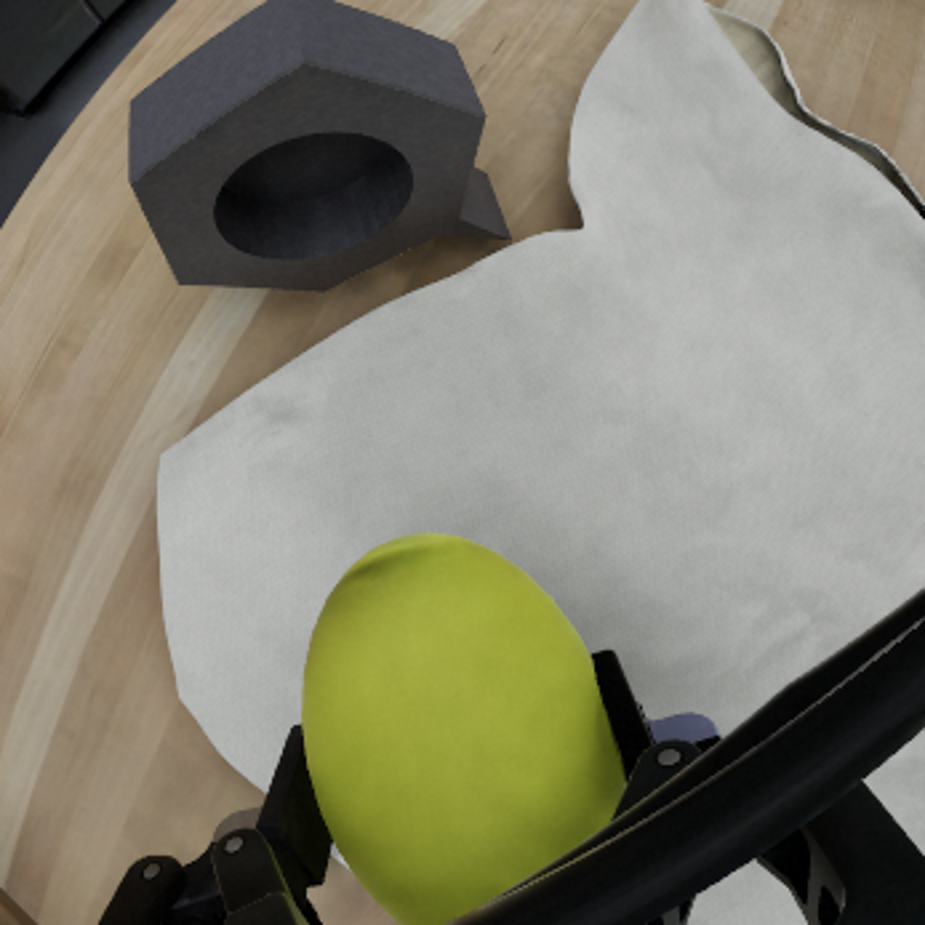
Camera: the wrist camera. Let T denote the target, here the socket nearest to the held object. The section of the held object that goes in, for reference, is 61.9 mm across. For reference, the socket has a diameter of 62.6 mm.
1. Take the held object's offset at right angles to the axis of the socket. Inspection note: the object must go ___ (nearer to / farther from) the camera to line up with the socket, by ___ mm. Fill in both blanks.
Farther from, 14.1 mm
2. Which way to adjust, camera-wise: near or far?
Far.
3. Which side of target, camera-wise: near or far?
Near.
